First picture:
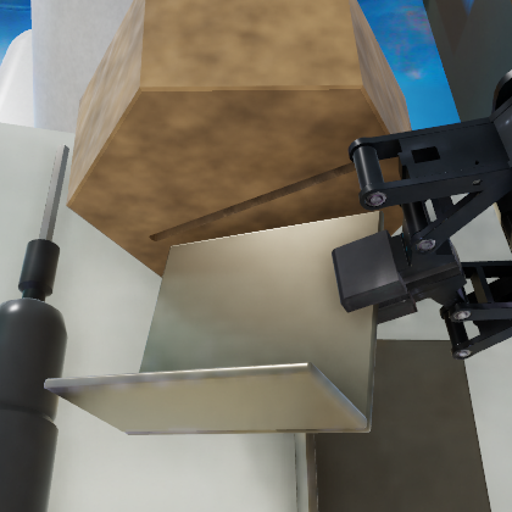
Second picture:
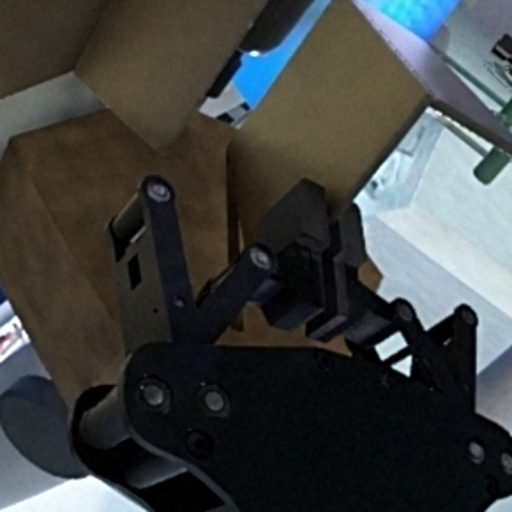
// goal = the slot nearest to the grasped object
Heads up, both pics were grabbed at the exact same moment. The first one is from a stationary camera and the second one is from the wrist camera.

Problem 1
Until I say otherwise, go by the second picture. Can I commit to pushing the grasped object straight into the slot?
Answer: No. Swing the grasped object's back end 10.6 degrees to the near side, pivoting on its leading end. Move the grasped object 7 mm to the far side. Then push it straight in.
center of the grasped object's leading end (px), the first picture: [269, 230]
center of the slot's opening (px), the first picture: [248, 204]
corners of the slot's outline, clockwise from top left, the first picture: [147, 236], [356, 160], [361, 168], [154, 242]
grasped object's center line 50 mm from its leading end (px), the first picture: [246, 368]
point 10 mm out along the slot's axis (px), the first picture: [249, 228]
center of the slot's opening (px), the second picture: [233, 226]
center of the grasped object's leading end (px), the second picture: [240, 215]
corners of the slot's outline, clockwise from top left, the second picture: [225, 143], [236, 147], [244, 333], [230, 329]
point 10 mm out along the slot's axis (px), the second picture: [248, 207]
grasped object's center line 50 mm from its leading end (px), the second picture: [336, 87]
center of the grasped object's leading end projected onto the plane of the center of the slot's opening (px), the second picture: [224, 236]
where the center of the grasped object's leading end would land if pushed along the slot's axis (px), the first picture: [267, 204]
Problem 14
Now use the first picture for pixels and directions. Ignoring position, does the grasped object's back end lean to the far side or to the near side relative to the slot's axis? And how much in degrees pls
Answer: far side, 0.8 degrees
